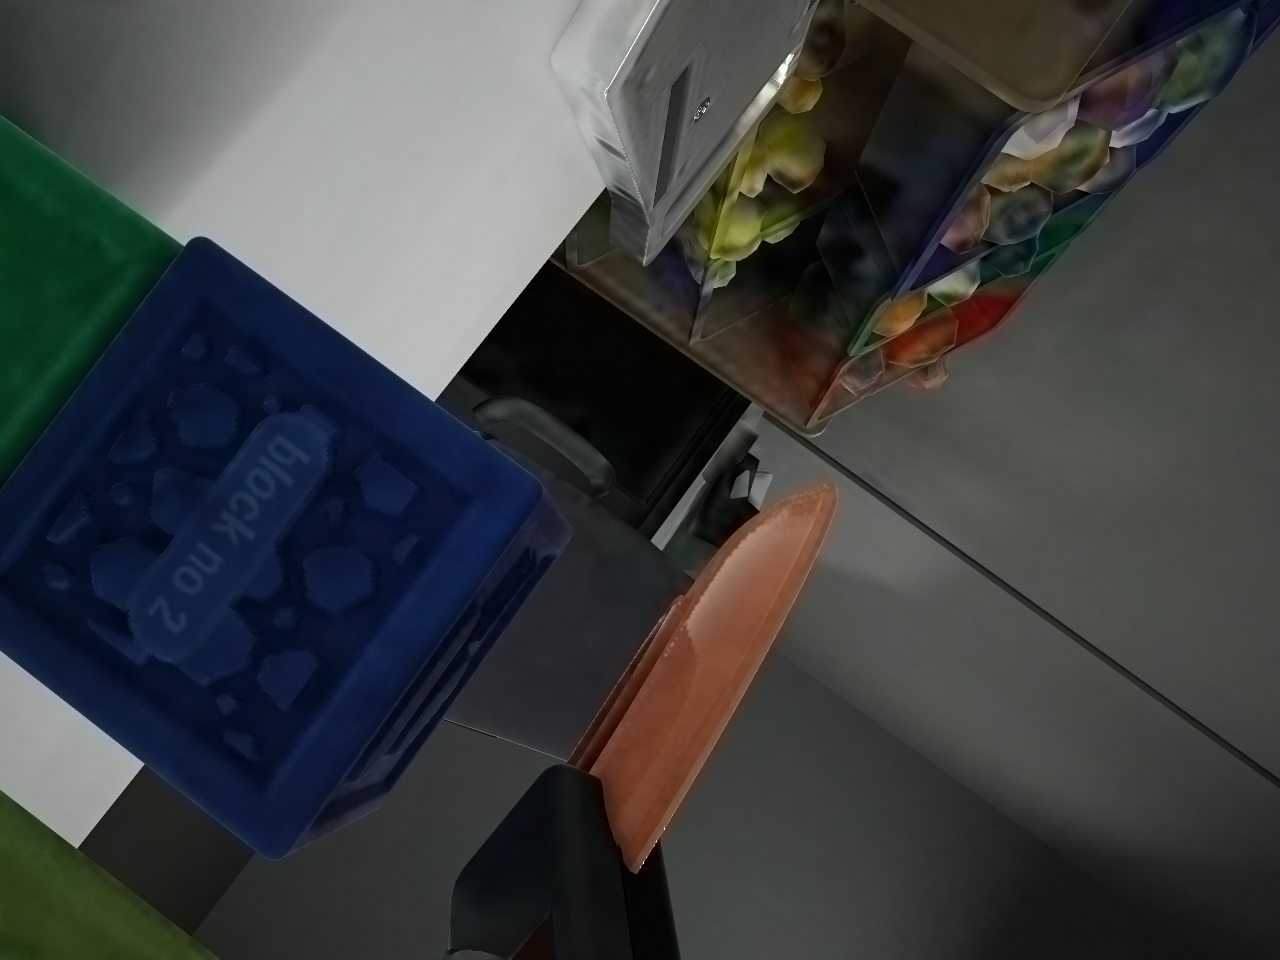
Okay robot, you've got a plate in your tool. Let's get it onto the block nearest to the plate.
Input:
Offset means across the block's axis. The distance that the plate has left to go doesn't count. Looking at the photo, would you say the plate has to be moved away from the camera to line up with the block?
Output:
Yes
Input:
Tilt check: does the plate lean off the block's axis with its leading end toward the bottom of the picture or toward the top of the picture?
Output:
down
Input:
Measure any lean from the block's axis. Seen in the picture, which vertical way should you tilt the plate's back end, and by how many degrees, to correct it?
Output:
Down, 3°
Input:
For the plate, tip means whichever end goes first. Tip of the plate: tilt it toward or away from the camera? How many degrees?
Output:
Away, 2°
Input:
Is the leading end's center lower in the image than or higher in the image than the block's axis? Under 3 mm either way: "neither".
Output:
neither
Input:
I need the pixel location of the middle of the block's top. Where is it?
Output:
(450, 675)
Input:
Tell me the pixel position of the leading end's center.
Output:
(571, 761)
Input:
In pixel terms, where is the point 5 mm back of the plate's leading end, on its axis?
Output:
(604, 783)
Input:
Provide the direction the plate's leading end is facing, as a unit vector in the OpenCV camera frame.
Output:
[-0.84, -0.54, 0.04]
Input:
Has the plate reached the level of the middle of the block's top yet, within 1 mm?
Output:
no
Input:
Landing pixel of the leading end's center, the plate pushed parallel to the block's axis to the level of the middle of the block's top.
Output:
(449, 671)
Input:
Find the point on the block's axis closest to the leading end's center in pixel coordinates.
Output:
(570, 763)
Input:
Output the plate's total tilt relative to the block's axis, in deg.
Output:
4°
